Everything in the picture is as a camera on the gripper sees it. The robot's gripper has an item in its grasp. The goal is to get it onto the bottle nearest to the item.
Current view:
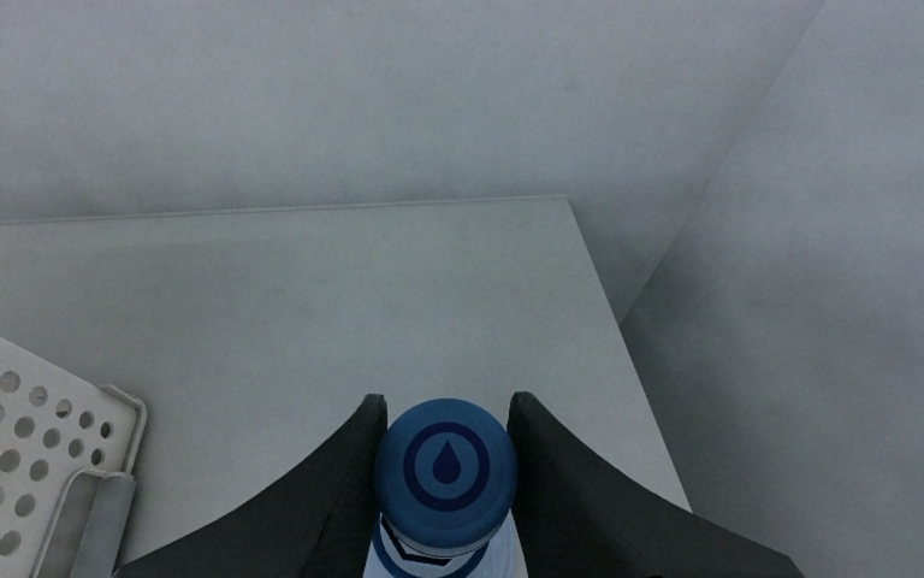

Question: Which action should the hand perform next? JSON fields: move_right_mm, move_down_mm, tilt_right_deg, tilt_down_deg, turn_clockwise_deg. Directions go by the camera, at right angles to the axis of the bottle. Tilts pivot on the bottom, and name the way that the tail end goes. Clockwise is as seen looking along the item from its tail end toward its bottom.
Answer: {"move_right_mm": -3.1, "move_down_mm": 3.6, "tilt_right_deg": 0, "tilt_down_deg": 1, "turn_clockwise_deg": 0}
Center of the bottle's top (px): [431, 507]
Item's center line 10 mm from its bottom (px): [446, 468]
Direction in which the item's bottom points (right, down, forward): [-0.05, 0.61, 0.79]
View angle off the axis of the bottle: 10.4 degrees

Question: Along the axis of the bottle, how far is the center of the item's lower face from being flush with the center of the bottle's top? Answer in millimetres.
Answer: Can't tell exactly when looking along the axis: about 7 to 20 mm. A look from the side would help.
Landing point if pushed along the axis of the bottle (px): [444, 491]
